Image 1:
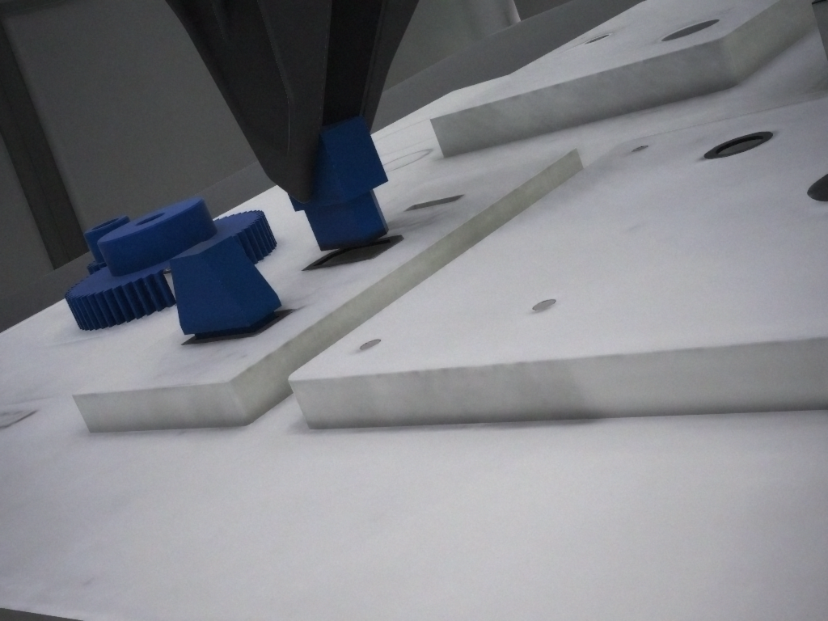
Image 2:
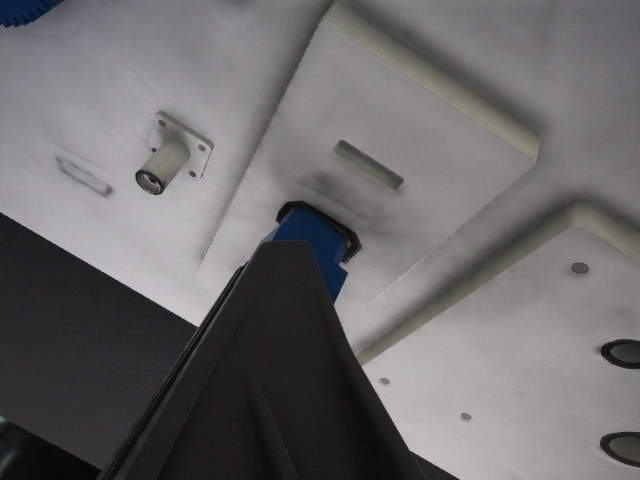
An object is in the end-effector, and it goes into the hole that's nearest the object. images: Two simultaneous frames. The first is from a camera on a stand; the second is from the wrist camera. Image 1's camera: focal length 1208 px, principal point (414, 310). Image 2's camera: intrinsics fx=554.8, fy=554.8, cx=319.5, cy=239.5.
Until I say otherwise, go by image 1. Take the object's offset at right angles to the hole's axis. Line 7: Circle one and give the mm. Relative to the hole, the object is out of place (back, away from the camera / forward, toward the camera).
Back, away from the camera, 2 mm

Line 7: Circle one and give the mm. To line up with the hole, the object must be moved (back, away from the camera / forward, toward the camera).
Forward, toward the camera, 2 mm

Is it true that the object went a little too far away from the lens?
Yes

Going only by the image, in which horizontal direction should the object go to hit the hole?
Leftward
